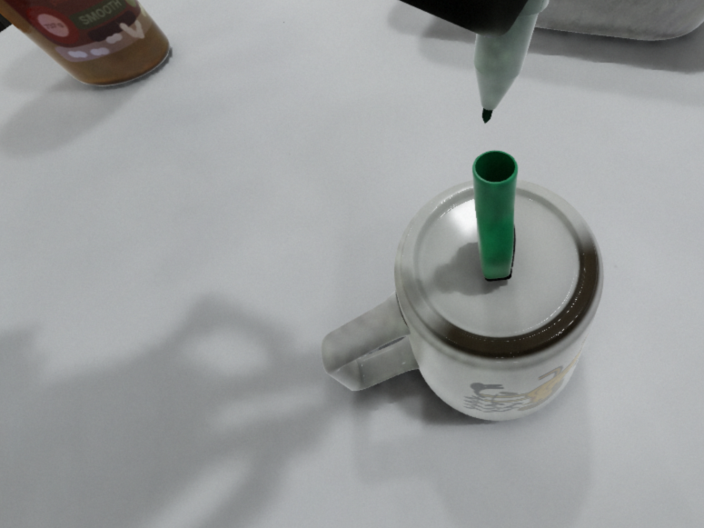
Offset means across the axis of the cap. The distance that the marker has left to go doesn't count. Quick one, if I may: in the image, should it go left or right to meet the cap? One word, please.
right
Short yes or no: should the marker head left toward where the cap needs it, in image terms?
No
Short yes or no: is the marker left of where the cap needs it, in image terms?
Yes
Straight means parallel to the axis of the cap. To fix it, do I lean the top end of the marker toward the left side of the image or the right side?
Left side
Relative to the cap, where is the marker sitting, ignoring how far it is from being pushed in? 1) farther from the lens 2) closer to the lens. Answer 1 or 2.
2
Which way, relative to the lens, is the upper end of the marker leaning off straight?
Toward the lens
